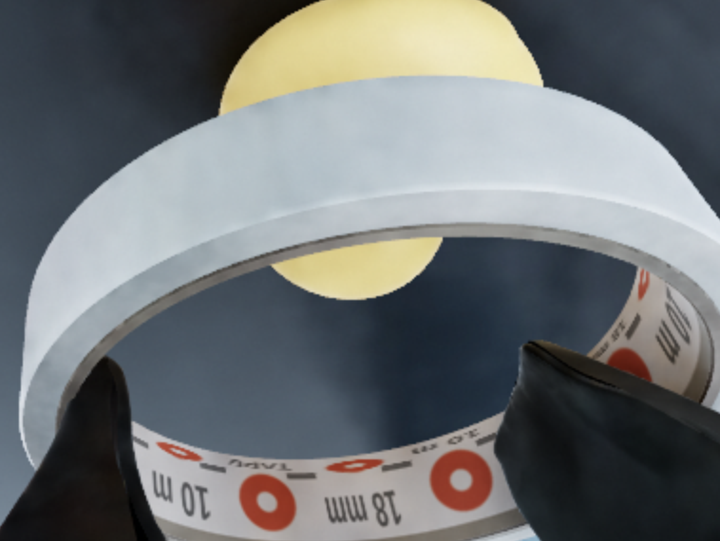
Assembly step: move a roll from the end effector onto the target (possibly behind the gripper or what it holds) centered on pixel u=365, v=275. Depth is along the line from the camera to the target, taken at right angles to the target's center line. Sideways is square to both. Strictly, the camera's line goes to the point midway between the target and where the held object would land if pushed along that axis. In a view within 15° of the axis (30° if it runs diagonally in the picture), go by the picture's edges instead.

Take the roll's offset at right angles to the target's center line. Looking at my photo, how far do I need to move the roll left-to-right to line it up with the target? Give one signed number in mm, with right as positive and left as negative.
+5.7 mm
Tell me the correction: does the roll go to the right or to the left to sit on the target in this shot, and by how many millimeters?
To the right, 5.7 millimeters
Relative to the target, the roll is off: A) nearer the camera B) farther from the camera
B
